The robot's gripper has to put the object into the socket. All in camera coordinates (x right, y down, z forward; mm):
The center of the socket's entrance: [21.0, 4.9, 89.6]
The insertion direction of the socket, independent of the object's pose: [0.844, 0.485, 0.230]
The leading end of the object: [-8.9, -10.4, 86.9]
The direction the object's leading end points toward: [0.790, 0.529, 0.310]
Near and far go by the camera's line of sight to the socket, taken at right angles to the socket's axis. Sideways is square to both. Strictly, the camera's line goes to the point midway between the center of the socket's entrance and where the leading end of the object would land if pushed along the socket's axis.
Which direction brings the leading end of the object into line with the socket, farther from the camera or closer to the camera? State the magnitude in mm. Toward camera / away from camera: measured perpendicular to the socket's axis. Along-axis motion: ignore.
5.0 mm closer
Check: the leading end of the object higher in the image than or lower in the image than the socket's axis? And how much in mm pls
1.9 mm lower
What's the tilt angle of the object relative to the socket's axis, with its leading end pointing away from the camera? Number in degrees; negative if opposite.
5
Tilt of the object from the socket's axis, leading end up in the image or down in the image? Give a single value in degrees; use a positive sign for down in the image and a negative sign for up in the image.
4
